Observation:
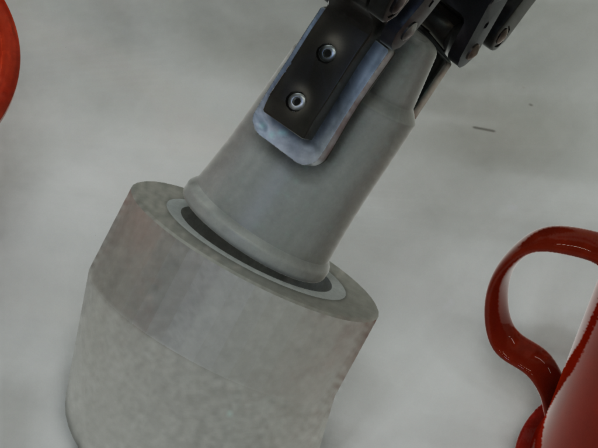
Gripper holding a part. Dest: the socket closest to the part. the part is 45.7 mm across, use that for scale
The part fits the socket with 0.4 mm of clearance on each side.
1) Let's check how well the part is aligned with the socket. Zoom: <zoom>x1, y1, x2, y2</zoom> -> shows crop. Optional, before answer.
<zoom>70, 60, 400, 390</zoom>
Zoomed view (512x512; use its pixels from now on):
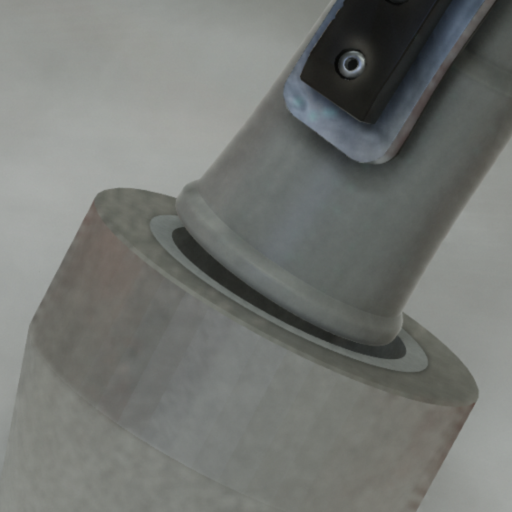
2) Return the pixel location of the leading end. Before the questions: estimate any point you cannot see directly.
(281, 273)
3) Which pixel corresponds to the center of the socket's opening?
(289, 292)
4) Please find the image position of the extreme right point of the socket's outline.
(407, 354)
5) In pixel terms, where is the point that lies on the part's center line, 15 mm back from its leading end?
(328, 204)
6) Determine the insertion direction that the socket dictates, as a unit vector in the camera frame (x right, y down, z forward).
[-0.46, 0.87, 0.19]
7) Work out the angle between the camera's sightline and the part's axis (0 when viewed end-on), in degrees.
76
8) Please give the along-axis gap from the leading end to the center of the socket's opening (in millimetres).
2.2
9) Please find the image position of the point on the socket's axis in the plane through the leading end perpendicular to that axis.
(295, 281)
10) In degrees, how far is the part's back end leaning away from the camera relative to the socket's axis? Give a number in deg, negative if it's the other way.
-2
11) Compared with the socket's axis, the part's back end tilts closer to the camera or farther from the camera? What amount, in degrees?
2° closer
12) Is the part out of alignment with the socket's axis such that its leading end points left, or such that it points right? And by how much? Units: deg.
6° left
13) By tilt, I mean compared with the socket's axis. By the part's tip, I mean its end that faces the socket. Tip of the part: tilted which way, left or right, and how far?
6° to the left
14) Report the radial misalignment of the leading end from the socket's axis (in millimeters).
2.7
